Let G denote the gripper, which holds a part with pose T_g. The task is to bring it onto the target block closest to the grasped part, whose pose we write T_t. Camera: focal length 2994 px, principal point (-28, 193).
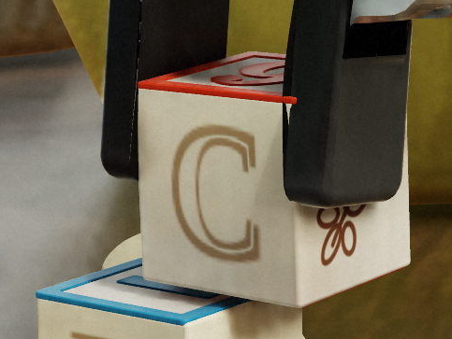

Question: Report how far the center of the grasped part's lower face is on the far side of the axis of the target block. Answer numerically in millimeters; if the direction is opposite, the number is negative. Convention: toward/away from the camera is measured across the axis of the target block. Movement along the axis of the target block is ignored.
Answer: -0.7
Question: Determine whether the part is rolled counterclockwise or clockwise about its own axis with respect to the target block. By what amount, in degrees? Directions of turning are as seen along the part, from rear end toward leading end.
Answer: Counterclockwise, 1°
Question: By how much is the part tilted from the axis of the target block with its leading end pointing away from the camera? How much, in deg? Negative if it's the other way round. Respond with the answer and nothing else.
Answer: 0
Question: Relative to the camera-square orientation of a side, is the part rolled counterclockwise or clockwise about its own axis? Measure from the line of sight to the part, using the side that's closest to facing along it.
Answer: Clockwise
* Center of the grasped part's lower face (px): (277, 273)
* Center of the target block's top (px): (168, 285)
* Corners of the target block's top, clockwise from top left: (32, 291), (148, 251), (303, 278), (189, 321)
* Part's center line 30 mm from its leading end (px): (275, 76)
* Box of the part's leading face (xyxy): [140, 239, 412, 310]
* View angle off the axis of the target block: 75°
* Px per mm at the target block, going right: 6.7
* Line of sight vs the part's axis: 75°
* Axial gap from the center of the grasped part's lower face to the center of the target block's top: 1.7 mm
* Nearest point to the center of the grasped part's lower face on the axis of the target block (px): (167, 273)
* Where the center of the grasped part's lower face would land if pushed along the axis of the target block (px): (277, 284)
